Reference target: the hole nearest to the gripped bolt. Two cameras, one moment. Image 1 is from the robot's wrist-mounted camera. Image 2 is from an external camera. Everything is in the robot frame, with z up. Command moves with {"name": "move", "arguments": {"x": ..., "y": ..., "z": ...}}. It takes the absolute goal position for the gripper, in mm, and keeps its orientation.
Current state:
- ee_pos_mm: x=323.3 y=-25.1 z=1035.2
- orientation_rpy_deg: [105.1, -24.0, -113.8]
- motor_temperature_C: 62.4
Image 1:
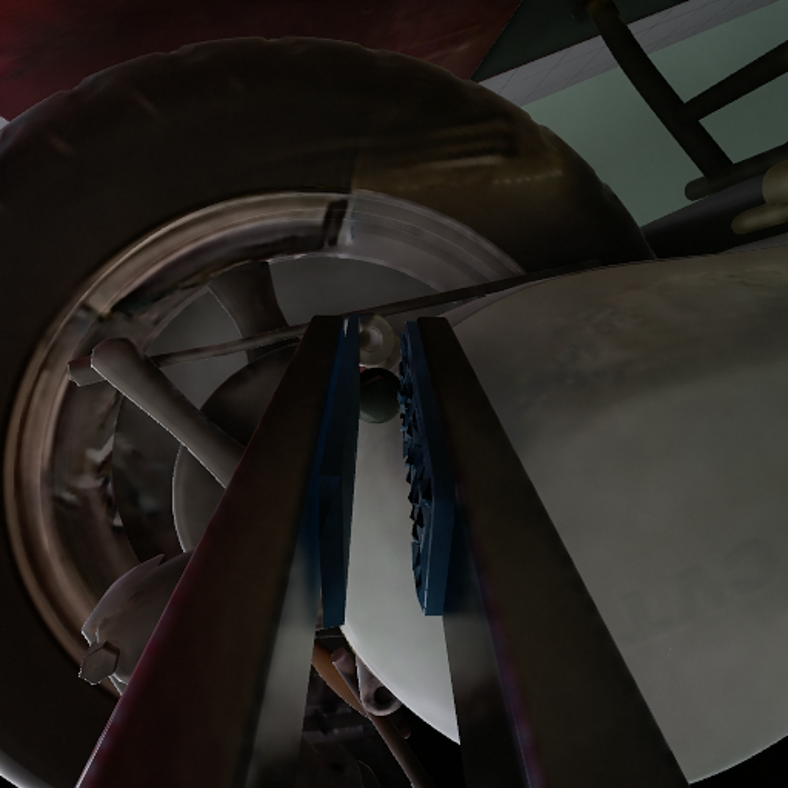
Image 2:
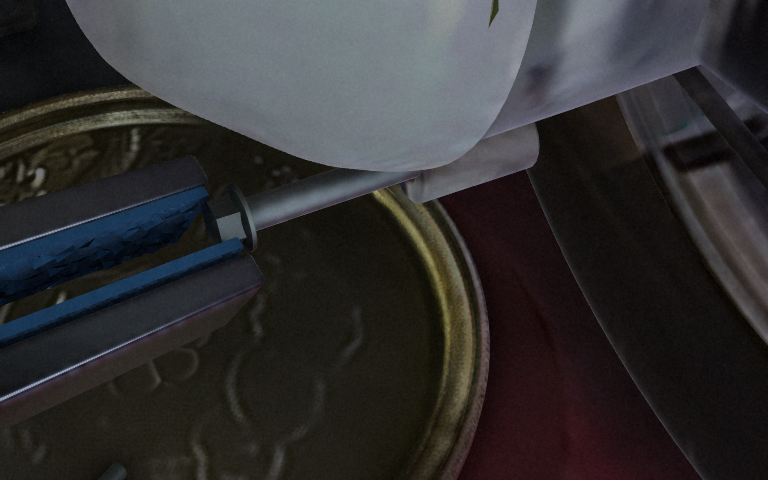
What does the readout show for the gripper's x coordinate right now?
323.3 mm
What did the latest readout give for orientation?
[105.1, -24.0, -113.8]
